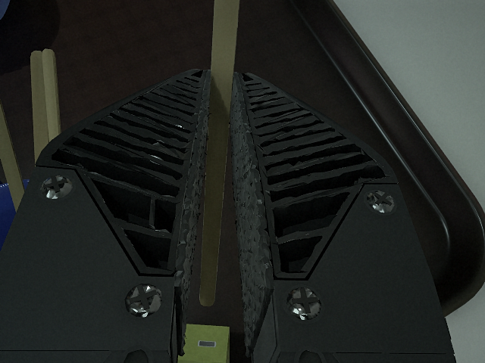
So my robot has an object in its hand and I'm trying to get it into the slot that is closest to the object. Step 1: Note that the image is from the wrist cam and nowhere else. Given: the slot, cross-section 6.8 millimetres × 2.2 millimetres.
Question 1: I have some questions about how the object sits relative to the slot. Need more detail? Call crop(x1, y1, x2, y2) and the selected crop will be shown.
crop(130, 223, 270, 363)
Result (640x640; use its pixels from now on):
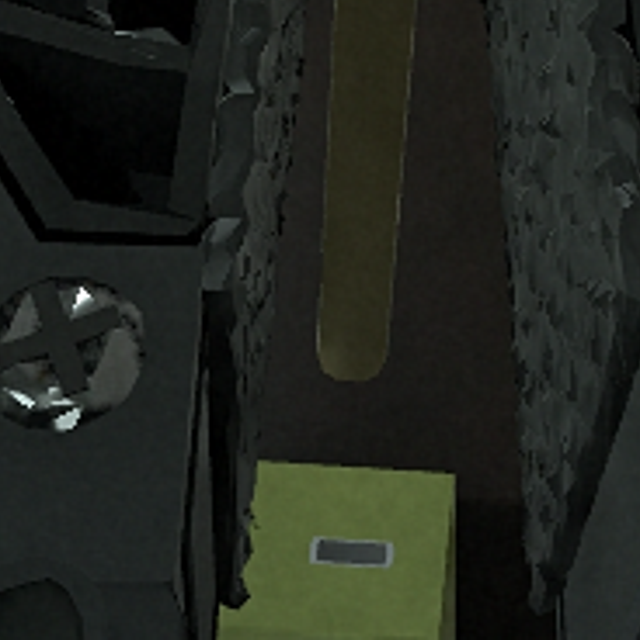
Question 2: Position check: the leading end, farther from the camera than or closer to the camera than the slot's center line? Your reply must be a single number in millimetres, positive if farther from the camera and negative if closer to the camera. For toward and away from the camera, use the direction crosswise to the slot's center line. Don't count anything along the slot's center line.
2
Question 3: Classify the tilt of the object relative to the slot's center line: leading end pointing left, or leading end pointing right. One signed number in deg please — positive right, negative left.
-5
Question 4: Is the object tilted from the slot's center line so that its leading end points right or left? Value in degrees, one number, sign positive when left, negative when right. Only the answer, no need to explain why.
5
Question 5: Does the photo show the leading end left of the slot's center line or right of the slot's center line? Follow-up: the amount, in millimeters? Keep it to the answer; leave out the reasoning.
right, 1 mm
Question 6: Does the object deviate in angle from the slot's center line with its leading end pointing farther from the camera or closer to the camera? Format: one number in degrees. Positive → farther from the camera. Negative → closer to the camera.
-5
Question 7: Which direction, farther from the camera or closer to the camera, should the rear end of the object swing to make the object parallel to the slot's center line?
closer
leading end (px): (350, 374)
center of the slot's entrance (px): (351, 552)
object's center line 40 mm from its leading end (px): (373, 30)
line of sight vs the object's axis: 38 deg
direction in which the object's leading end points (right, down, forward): [-0.09, 0.82, 0.57]
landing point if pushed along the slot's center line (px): (360, 536)
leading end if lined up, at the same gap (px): (340, 391)
